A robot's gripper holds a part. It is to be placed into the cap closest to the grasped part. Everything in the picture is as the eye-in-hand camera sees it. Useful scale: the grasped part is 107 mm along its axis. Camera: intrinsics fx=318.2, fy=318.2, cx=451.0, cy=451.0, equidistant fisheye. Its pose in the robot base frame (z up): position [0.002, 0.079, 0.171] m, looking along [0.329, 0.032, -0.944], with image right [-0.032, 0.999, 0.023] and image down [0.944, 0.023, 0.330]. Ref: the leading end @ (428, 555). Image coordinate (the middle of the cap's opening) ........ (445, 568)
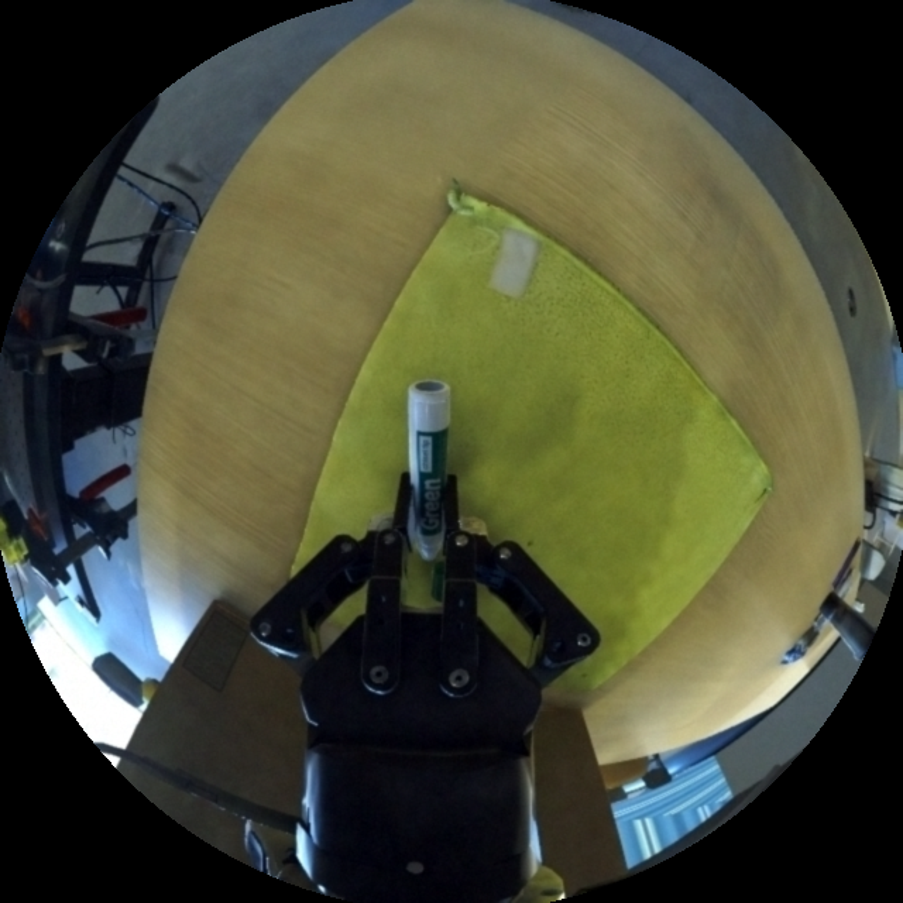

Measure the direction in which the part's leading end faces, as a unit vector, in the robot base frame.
[0.98, -0.01, -0.22]
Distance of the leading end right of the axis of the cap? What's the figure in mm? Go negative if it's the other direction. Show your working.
Leading end at (428, 555), cap at (445, 568)
Gap along the axis ≈ 11.9 mm
Pushed straight in, it lands at (428, 570)
Its miss has a component of 16.3 px left
Scale that way ≈ 1.58 px/mm
Offset = 16.3 / 1.58 = 10.3 mm
So: -10.3
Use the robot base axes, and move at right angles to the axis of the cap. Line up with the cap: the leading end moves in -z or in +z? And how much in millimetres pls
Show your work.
Move right ≈ 10.4 mm, along [0.00, 1.00, -0.01]
Move away from the camera ≈ 2.2 mm, along [0.01, -0.01, -1.00]
z: 10.4 × -0.01 + 2.2 × -1.0 = -2.3 mm
So: -z, 2.3 mm
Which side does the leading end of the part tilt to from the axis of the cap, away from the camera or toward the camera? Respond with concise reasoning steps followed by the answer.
Leading end at (428, 555)
50 mm back along its center line: (428, 493)
If it were straight, that would be at (428, 481)
The difference has a component of 9.2 px toward the camera
At about 0.82 px/mm, that's 9.2 / 0.82 = 11.2 mm
Its rear end leans asin(11.2 / 50) = 13° that way, so its leading end points away from the camera
So: away
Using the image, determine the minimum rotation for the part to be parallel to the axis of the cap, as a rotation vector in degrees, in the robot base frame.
[0, -13, 0]
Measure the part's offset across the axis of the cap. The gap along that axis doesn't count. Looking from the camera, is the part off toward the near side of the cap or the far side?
Near side
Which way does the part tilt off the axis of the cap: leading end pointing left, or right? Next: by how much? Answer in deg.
0°
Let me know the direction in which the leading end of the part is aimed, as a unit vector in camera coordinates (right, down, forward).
[-0.04, 0.85, 0.53]
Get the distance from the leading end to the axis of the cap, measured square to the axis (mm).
10.6 mm
